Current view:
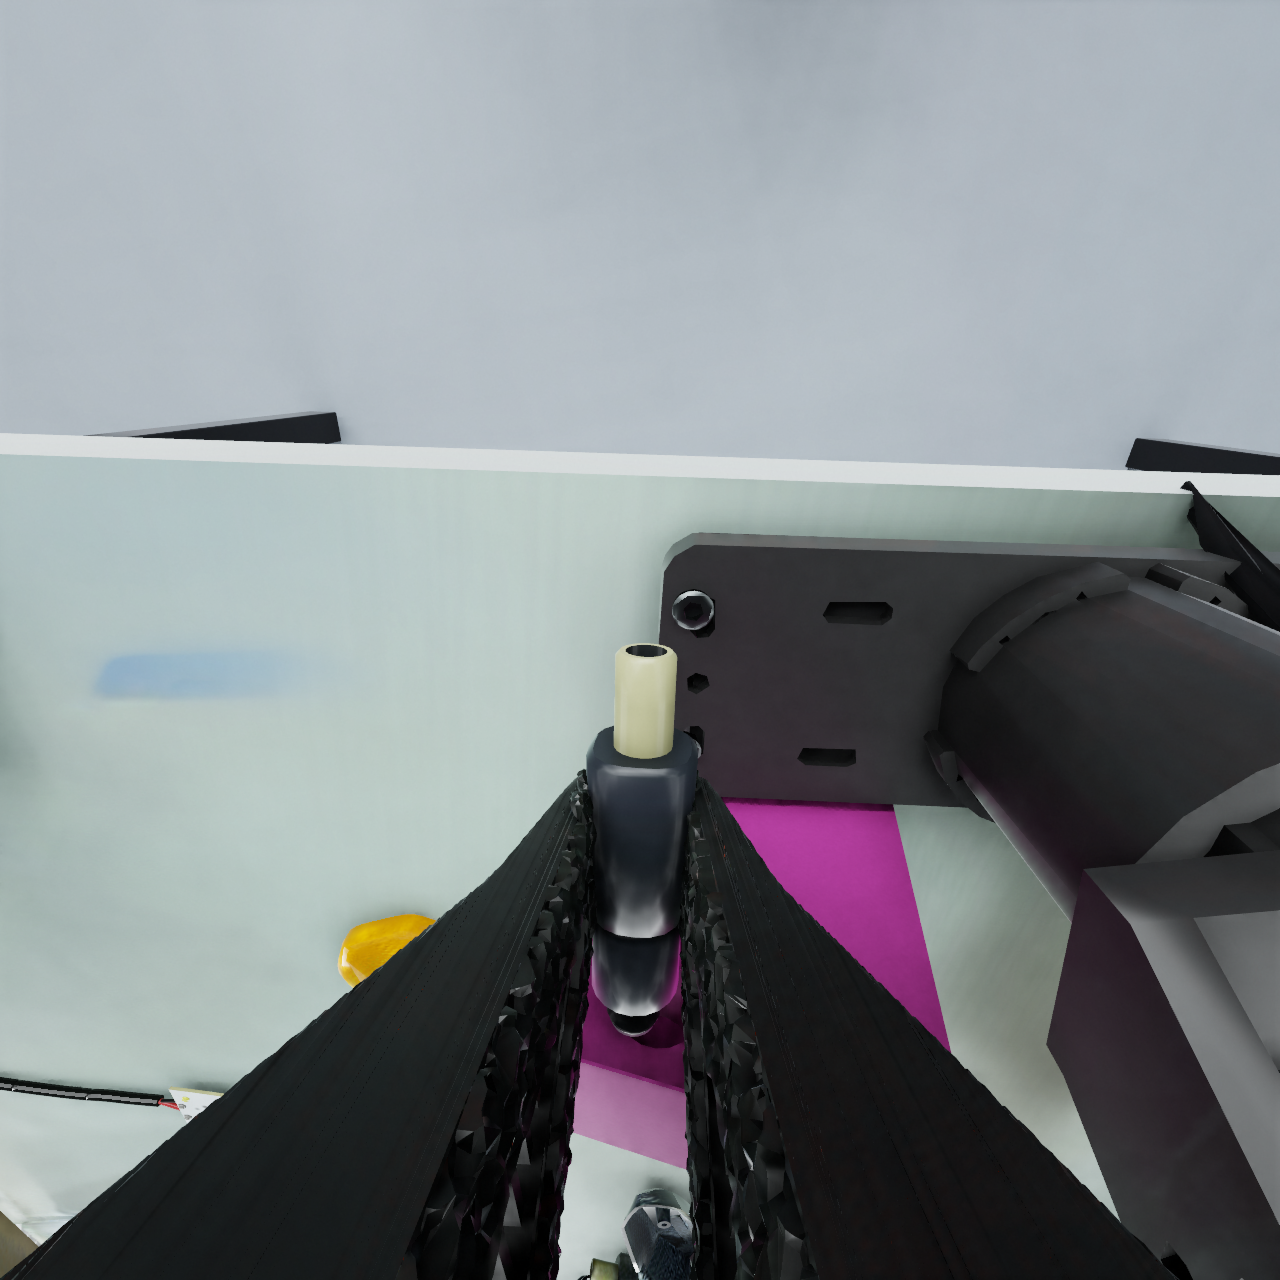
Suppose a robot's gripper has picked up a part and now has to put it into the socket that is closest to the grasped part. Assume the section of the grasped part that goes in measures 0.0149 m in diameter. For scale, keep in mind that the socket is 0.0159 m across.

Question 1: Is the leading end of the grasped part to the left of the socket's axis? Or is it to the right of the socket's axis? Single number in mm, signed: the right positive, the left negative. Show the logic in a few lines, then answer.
Leading end at (633, 1015), socket at (657, 1002)
Gap along the axis ≈ 2.7 mm
Pushed straight in, it lands at (632, 1025)
Its miss has a component of 23.2 px to the left
Scale that way ≈ 5.5 px/mm
Offset = 23.2 / 5.5 = 4.2 mm
=> -4.2
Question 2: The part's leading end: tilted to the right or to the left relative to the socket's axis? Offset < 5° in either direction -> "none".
none
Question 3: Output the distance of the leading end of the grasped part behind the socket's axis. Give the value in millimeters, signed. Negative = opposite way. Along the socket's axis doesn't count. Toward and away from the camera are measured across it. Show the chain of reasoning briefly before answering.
Leading end at (633, 1015), socket at (657, 1002)
Gap along the axis ≈ 2.7 mm
Pushed straight in, it lands at (632, 1025)
Its miss has a component of 25.4 px toward the viewer
Scale that way ≈ 5.59 px/mm
Offset = 25.4 / 5.59 = 4.5 mm
=> -4.5
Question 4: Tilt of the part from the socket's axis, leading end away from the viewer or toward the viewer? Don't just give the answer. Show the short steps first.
Leading end at (633, 1015)
50 mm back along its center line: (642, 760)
If it were straight, that would be at (646, 792)
The difference has a component of 34.9 px away from the viewer
At about 4.4 px/mm, that's 34.9 / 4.4 = 7.9 mm
Its back end leans asin(7.9 / 50) = 9° that way, so its leading end points toward the viewer
=> Toward
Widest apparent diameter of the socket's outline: 88 px
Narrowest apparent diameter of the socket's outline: 83 px
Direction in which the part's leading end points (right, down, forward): [-0.03, 0.96, 0.27]
